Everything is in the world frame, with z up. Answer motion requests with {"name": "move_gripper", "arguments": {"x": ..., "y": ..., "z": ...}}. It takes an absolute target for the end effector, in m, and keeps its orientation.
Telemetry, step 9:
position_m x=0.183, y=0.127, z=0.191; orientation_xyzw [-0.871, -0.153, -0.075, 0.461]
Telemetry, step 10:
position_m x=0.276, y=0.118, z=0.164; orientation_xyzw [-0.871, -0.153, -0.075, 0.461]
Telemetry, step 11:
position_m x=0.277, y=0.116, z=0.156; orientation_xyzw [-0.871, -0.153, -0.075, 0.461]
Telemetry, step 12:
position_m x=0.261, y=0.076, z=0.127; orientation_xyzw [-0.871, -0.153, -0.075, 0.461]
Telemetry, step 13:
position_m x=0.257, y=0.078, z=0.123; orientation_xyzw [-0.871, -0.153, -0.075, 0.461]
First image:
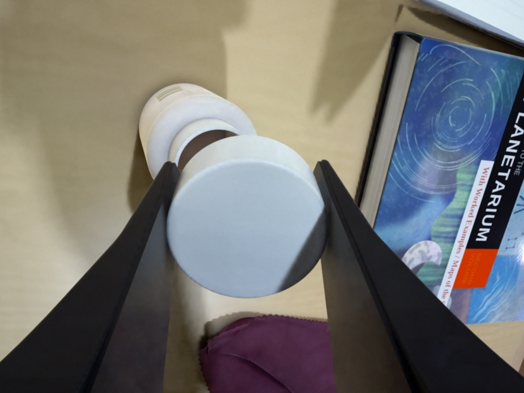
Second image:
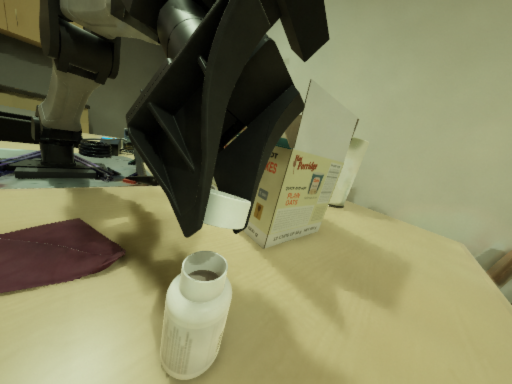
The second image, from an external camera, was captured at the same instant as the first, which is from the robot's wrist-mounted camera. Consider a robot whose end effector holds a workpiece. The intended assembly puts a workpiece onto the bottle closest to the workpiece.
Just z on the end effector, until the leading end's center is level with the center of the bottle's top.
{"name": "move_gripper", "arguments": {"x": 0.257, "y": 0.078, "z": 0.083}}
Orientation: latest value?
[-0.871, -0.153, -0.075, 0.461]
